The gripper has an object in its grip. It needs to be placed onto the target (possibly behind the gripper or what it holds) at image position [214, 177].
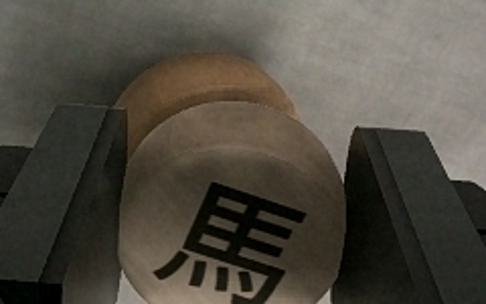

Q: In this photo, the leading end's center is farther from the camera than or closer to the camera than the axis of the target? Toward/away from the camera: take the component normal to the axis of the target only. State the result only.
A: closer

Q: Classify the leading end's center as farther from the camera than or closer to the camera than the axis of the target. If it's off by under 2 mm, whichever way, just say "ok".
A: closer

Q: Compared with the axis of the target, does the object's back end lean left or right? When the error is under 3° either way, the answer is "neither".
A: left

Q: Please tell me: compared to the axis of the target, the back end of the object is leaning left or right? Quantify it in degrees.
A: 13° left

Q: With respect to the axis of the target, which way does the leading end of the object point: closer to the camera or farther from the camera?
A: farther

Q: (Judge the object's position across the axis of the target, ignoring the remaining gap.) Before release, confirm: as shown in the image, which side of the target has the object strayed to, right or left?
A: Right

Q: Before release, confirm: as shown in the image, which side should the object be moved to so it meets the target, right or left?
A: Left
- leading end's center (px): [232, 193]
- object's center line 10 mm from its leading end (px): [230, 245]
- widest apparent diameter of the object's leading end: 216 px
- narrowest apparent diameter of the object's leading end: 180 px
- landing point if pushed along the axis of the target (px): [217, 158]
